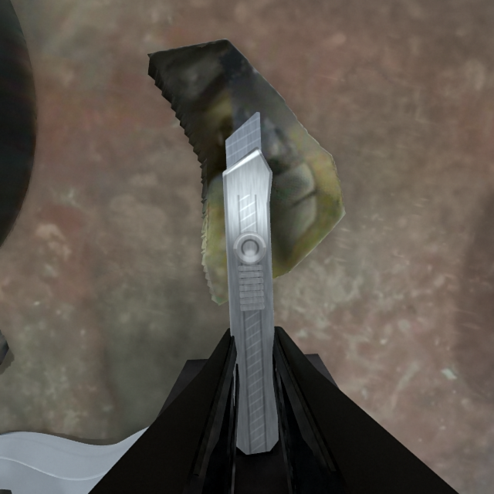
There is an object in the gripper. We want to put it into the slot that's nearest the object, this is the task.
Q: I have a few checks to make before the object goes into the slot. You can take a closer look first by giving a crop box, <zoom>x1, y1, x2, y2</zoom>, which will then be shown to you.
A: <zoom>160, 284, 370, 494</zoom>
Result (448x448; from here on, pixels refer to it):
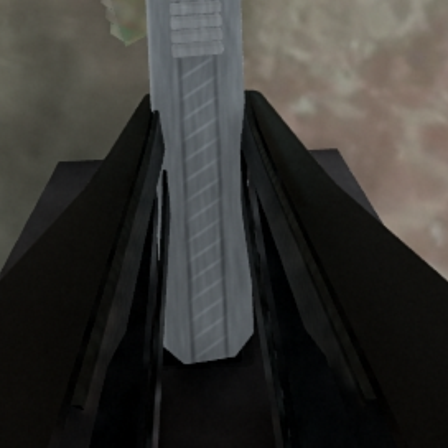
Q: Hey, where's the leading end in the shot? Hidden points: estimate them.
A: [208, 347]
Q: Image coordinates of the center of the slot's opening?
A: [195, 345]
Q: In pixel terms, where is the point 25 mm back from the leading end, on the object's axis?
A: [204, 245]
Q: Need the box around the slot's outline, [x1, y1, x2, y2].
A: [147, 326, 244, 366]
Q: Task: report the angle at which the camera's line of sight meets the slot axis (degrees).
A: 40
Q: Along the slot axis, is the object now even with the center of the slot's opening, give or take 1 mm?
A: yes
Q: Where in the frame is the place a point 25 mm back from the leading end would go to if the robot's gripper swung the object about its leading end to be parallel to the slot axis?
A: [202, 243]
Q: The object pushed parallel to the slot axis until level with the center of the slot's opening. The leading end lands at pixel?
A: [208, 350]
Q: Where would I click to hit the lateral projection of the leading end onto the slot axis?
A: [195, 343]
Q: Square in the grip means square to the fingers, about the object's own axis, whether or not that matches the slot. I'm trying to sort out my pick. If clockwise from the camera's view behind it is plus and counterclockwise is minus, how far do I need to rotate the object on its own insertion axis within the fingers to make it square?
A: 5°
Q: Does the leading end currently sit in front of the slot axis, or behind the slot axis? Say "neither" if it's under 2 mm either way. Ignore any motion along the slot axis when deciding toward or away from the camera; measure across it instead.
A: neither
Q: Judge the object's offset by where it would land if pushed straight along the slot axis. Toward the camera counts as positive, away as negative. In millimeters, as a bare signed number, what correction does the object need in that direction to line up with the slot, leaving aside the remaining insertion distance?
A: -1
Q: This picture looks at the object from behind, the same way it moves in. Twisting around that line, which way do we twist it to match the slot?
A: Clockwise.
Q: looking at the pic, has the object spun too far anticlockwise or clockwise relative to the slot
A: anticlockwise
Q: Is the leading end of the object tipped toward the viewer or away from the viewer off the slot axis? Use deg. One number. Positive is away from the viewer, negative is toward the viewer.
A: 1
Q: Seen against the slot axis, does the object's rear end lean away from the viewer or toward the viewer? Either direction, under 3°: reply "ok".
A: ok
